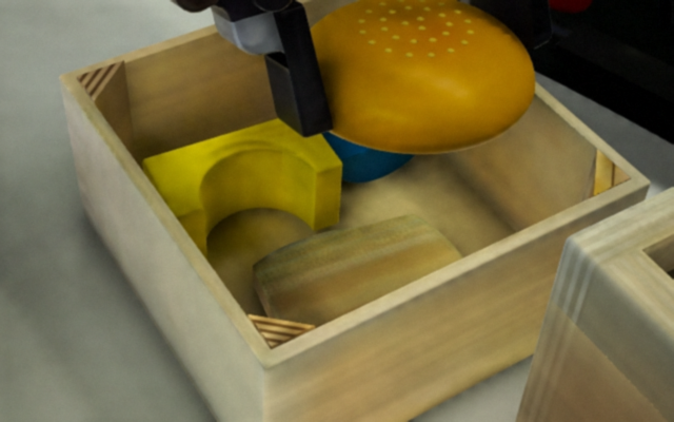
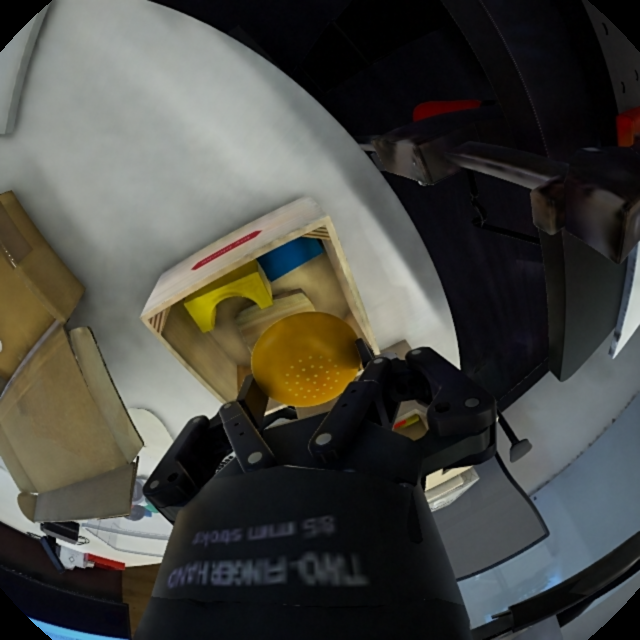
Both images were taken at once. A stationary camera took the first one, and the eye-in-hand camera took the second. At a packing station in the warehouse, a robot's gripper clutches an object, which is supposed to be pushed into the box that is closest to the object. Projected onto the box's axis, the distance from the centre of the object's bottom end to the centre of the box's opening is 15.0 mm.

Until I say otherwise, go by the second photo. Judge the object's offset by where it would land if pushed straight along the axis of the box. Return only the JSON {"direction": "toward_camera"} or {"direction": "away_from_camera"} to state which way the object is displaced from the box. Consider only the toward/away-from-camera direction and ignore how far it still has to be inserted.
{"direction": "away_from_camera"}
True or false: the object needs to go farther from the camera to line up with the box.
False
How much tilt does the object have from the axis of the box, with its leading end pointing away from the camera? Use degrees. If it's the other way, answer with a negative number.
+7
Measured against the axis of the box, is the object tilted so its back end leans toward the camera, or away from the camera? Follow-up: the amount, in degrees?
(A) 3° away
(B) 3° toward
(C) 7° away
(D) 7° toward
D
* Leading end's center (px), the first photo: [411, 87]
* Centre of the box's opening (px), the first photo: [345, 126]
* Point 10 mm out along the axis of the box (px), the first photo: [346, 101]
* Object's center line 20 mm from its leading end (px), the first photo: [415, 28]
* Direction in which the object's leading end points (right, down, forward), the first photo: [-0.02, 0.77, 0.63]
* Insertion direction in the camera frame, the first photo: [-0.04, 0.70, 0.72]
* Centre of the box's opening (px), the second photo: [274, 345]
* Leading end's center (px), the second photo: [306, 358]
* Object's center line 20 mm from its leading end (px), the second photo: [312, 377]
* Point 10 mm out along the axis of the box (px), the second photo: [276, 354]
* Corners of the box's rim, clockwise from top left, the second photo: [146, 319], [325, 224], [378, 362], [245, 420]
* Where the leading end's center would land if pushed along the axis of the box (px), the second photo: [302, 343]
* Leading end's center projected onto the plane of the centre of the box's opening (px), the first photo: [407, 125]
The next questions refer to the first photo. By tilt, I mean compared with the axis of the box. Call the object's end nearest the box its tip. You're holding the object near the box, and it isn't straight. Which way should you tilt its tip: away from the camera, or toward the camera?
away
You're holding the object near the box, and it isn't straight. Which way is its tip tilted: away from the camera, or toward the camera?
toward
